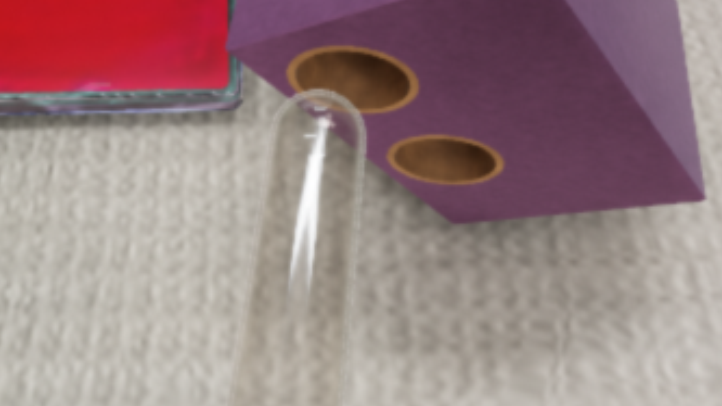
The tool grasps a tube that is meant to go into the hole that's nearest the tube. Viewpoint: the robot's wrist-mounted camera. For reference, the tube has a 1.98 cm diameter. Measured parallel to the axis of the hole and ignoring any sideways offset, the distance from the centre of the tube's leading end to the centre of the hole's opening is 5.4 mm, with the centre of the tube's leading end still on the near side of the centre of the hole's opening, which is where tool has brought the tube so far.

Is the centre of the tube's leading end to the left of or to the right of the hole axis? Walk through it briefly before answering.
Leading end at (323, 95), hole at (352, 82)
Gap along the axis ≈ 5.4 mm
Pushed straight in, it lands at (326, 74)
Its miss has a component of 26.6 px to the left
Scale that way ≈ 4.61 px/mm
Offset = 26.6 / 4.61 = 5.8 mm
Final answer: left
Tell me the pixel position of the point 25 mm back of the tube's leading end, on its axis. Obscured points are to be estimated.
(309, 207)
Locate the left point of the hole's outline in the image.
(295, 74)
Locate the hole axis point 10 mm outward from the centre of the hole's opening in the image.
(346, 122)
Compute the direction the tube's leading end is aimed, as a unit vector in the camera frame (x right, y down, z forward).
[0.14, -0.83, 0.54]
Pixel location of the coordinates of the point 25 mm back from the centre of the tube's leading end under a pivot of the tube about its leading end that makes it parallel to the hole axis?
(306, 207)
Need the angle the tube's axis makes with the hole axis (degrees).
1°
